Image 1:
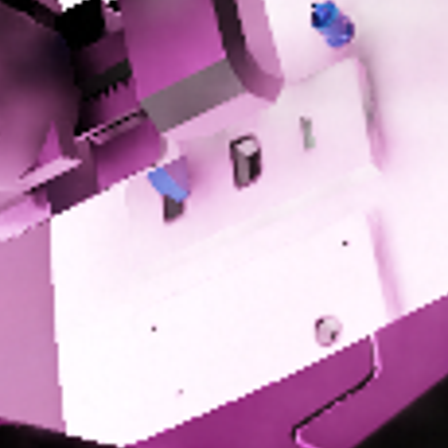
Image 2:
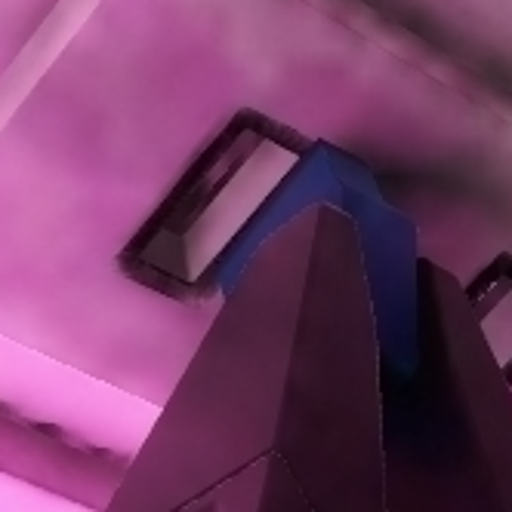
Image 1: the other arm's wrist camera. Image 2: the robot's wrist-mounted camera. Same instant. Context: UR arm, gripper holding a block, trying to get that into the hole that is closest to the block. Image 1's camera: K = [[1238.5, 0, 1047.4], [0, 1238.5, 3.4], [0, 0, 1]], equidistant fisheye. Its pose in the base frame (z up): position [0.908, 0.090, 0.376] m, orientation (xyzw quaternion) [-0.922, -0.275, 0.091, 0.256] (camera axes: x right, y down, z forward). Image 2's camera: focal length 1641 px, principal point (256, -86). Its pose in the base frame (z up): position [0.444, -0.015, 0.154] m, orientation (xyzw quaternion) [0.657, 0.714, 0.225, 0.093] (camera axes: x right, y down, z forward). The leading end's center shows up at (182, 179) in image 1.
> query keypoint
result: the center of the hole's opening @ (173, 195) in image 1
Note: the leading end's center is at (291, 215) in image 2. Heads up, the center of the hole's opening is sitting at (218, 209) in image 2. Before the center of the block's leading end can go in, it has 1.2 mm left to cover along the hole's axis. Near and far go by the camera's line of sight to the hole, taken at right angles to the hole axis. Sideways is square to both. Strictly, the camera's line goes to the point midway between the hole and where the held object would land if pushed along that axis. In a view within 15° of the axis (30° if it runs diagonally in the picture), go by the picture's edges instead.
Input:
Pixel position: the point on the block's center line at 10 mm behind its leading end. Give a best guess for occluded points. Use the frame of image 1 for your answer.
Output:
(167, 167)
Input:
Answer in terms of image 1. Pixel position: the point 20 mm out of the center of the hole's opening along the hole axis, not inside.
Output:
(143, 173)
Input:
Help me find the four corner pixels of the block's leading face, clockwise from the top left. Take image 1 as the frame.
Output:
(174, 163), (187, 156), (190, 196), (178, 202)
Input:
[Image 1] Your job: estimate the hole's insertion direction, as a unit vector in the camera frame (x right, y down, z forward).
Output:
[0.03, 0.52, 0.85]
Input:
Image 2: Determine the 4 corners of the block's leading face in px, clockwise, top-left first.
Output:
(319, 136), (368, 162), (264, 290), (215, 266)
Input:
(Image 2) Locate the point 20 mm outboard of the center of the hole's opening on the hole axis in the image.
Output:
(249, 339)
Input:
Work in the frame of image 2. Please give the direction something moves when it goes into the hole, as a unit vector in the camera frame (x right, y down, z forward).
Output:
[-0.16, -0.44, 0.88]
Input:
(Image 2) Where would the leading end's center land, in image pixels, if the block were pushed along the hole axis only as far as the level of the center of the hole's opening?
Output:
(289, 208)
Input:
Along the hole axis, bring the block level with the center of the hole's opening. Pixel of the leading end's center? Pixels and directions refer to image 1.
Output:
(184, 180)
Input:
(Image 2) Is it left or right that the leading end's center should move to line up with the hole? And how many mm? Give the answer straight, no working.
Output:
7.1 mm left
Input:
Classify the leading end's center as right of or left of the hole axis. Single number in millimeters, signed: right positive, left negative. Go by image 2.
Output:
7.1
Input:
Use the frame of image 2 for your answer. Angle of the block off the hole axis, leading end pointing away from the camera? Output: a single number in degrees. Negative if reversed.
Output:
1.1
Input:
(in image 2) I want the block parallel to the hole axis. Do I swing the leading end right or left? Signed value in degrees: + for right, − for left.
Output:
0.8
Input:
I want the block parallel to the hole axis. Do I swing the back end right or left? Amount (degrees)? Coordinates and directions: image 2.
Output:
0.8° left
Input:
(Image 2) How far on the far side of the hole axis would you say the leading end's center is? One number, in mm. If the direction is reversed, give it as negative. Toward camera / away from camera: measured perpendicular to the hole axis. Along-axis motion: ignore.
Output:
2.2
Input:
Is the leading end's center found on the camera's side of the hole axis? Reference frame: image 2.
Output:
no
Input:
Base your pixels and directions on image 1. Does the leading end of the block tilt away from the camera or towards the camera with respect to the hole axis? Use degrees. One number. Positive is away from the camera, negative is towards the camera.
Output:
-1.2
